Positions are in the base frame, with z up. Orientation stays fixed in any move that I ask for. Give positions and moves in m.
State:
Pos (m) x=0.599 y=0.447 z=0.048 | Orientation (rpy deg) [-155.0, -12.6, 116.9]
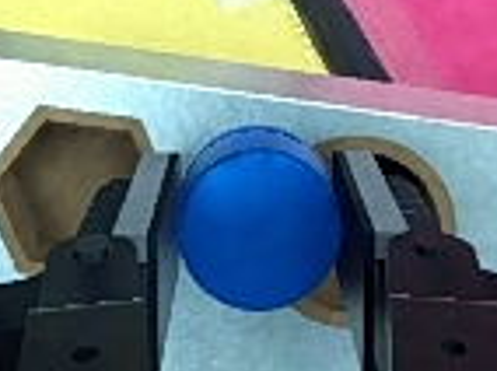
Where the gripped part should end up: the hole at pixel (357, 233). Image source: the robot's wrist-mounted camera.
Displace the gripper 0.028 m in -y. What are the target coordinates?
x=0.599 y=0.419 z=0.048
